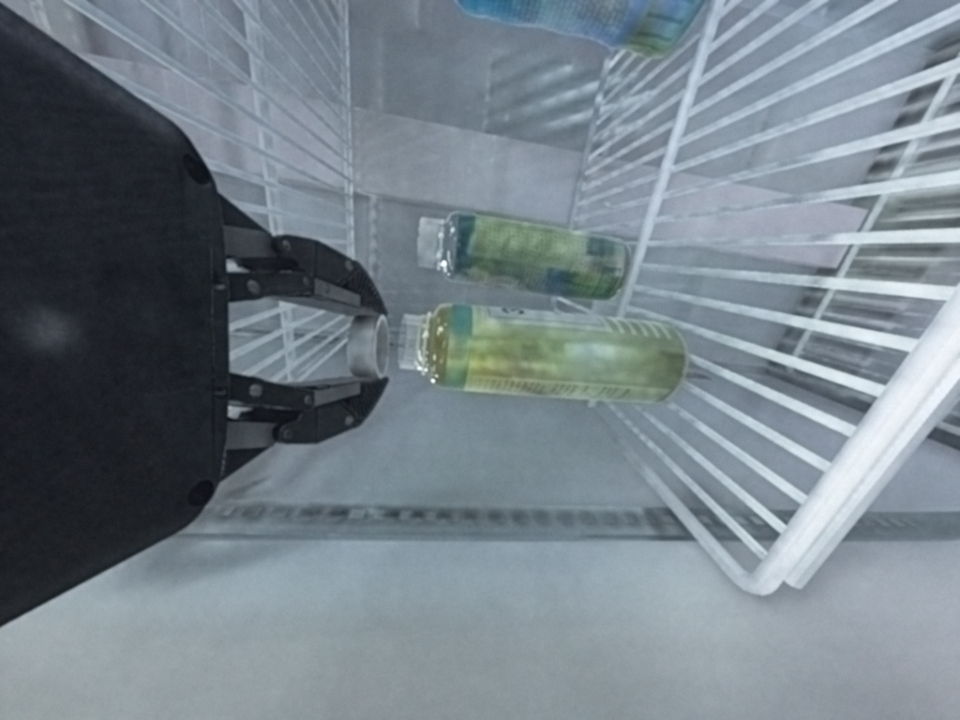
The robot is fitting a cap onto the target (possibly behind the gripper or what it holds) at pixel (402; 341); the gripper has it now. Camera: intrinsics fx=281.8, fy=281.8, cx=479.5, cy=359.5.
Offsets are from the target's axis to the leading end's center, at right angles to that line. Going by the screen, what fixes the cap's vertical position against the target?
Bring it higher

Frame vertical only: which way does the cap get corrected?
Toward the top

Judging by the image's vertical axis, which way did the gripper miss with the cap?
Down

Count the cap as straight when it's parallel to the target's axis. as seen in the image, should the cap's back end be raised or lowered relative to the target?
it should be raised.
